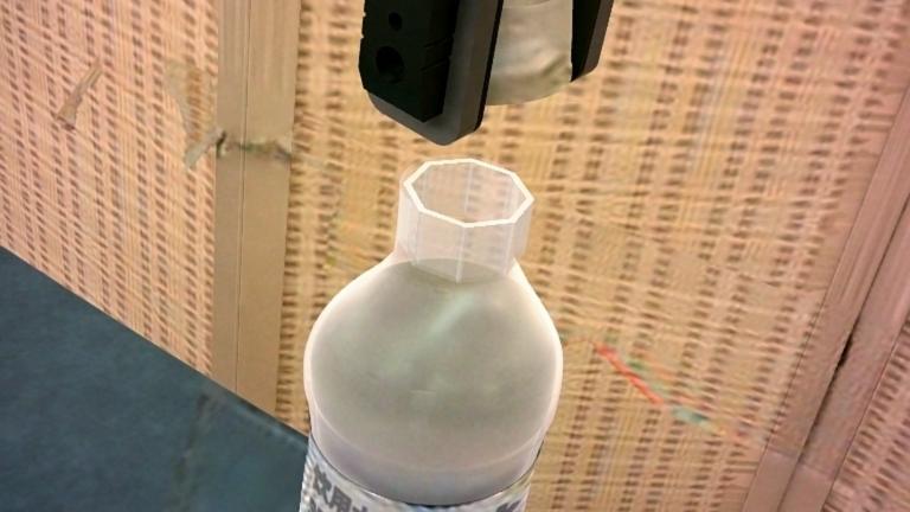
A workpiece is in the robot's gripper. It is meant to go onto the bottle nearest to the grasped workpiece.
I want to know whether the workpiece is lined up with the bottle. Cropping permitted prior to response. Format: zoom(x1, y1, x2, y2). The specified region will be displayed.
zoom(350, 10, 630, 290)
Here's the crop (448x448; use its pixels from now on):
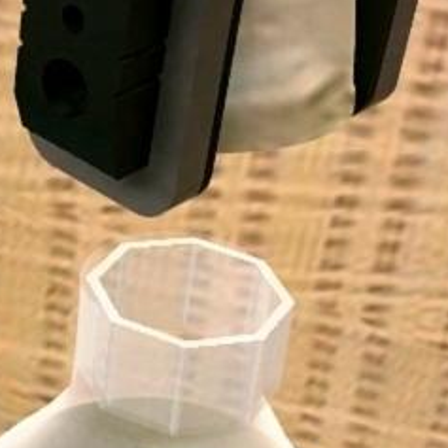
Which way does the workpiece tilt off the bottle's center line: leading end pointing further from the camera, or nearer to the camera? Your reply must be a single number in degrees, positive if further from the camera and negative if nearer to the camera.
-5
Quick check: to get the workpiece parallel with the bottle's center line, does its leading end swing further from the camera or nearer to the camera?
Further
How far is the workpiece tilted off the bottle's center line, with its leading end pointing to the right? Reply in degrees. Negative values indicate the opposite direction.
7
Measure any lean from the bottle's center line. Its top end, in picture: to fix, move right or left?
right
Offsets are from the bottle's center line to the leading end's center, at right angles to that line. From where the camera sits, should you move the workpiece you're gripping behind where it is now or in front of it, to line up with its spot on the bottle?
In front
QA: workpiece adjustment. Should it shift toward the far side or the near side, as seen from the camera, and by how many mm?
Near side, 2.3 mm
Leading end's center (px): (220, 102)
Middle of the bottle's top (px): (190, 289)
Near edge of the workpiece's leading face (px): (211, 152)
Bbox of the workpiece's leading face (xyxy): [87, 58, 354, 152]
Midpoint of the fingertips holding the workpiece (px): (222, 80)
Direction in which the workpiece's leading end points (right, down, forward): [0.00, 0.87, 0.49]
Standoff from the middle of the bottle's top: 24.8 mm
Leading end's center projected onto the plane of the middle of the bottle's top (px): (194, 280)
